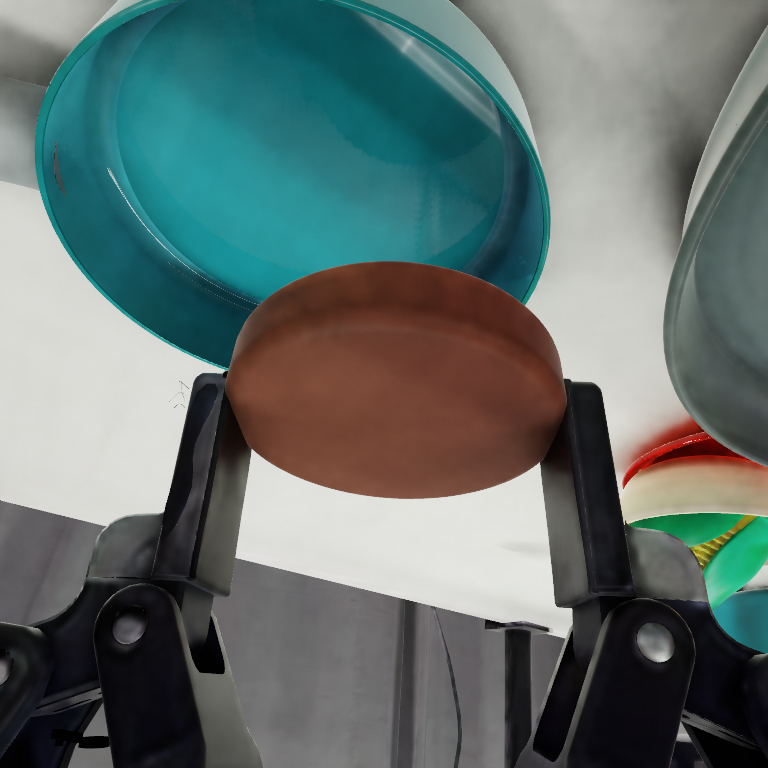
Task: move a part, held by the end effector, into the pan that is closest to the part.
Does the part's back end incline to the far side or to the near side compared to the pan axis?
near side
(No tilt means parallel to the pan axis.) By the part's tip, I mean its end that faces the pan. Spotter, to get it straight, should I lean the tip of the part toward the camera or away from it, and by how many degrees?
Toward the camera, 2.0°
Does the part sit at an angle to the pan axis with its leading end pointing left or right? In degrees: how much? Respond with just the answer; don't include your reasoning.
0.0°
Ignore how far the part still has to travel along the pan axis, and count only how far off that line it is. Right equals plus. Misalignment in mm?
24 mm
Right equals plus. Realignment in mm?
-24 mm
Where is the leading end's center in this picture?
(398, 375)
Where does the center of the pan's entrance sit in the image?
(300, 258)
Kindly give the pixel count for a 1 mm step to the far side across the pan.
3.1
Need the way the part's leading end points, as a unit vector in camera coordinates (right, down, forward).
[0.06, -0.82, 0.58]
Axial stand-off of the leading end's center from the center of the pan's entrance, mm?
32 mm
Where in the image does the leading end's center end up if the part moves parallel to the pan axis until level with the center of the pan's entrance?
(404, 264)
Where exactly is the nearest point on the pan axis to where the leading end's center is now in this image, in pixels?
(278, 368)
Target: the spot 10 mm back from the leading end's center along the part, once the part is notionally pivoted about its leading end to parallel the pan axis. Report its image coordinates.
(396, 418)
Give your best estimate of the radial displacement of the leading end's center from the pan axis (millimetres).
25
